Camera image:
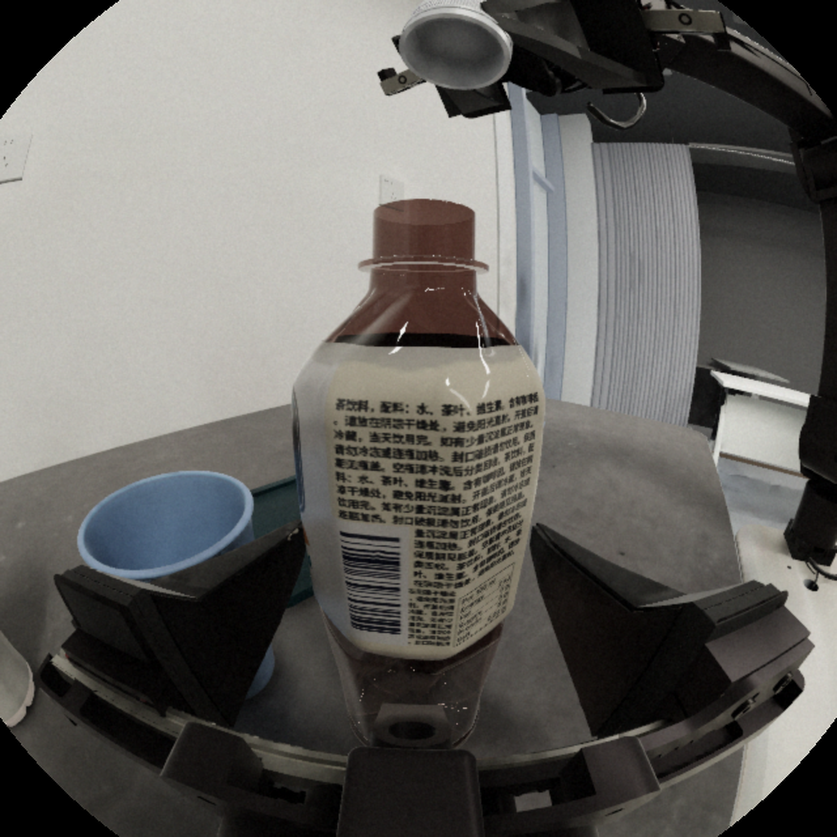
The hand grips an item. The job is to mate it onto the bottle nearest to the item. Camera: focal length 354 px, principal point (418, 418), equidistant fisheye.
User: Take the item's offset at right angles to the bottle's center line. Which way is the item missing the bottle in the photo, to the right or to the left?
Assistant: It's missing it to the right.
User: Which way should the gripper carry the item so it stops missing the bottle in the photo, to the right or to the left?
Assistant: It should carry it to the left.
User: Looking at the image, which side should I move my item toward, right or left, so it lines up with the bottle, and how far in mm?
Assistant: Left, 7.0 mm
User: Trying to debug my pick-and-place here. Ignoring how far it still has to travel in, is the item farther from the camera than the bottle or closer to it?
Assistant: Closer
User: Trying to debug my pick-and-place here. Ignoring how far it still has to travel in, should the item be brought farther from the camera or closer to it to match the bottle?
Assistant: Farther
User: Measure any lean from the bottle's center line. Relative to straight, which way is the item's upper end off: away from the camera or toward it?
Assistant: Its upper end is off away from the camera.
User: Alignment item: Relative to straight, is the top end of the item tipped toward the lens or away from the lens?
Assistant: The top end is tipped 11° away from the lens.
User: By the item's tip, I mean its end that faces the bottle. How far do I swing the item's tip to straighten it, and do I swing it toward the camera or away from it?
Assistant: 11°, away from the camera
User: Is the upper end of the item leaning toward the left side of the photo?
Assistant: No
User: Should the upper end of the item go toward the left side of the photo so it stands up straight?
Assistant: Yes
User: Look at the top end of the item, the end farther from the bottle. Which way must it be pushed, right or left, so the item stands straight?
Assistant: Left
